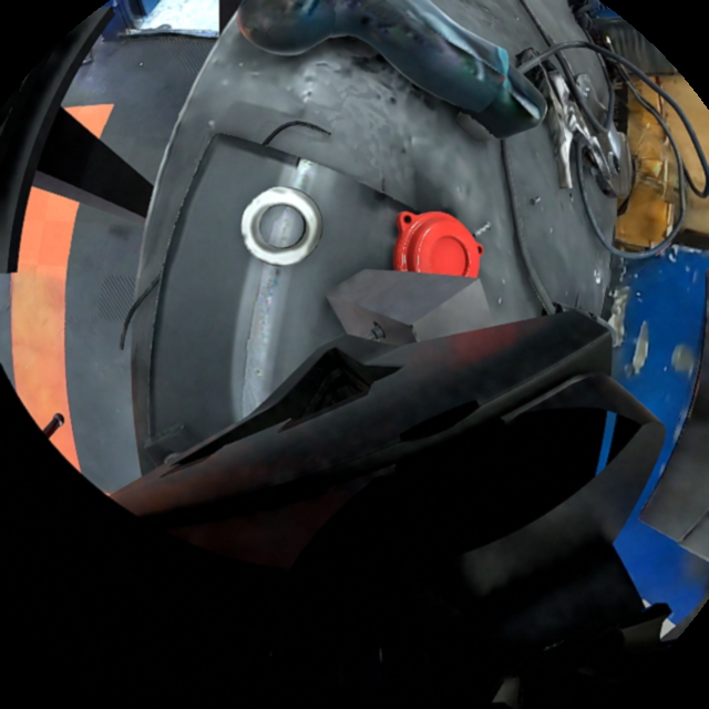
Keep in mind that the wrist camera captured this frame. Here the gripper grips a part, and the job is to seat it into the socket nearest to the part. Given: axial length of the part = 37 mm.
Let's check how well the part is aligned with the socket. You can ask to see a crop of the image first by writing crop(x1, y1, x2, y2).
crop(310, 270, 430, 390)
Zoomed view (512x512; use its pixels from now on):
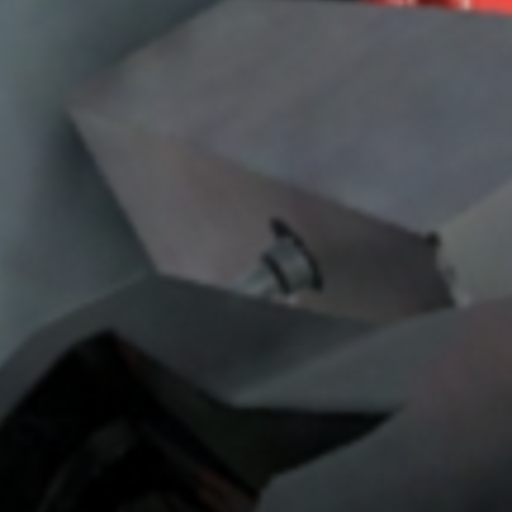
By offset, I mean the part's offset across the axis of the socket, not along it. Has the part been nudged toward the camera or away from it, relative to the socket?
Toward it
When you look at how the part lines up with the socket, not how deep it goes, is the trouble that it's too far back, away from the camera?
No
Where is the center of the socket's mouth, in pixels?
[296, 254]
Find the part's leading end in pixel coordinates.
[303, 257]
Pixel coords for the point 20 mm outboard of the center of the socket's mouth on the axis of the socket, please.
[99, 385]
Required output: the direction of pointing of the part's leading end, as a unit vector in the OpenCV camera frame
[0.83, -0.54, 0.13]
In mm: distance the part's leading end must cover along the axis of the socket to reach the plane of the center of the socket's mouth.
1.7 mm
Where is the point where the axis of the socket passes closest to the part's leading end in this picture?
[280, 265]
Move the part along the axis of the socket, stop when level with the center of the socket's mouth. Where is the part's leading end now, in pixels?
[320, 245]
